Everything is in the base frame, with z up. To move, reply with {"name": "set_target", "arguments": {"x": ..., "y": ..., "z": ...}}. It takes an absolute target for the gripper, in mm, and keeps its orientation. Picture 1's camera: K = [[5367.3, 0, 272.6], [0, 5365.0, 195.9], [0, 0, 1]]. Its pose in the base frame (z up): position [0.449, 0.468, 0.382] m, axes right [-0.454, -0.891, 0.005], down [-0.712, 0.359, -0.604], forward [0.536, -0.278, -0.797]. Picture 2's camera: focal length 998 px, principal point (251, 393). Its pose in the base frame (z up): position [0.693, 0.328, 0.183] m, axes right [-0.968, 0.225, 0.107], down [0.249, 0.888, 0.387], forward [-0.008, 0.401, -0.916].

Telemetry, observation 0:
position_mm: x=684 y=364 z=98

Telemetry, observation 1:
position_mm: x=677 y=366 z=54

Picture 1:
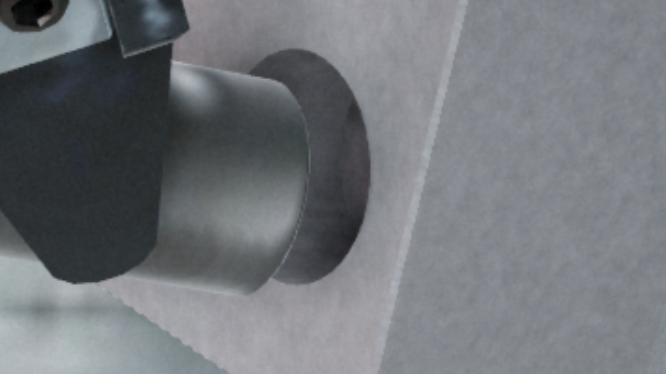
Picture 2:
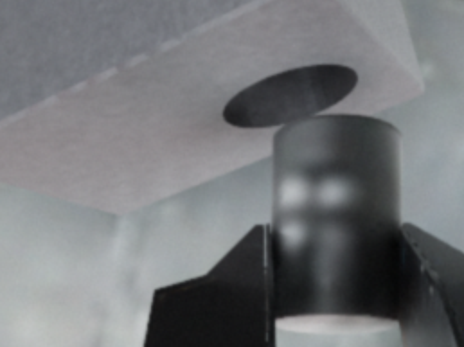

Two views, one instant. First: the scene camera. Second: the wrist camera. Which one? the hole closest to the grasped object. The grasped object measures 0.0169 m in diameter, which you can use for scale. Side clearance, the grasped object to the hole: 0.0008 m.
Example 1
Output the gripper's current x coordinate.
677 mm

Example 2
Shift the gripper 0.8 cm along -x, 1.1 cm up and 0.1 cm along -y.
{"name": "set_target", "arguments": {"x": 669, "y": 365, "z": 65}}
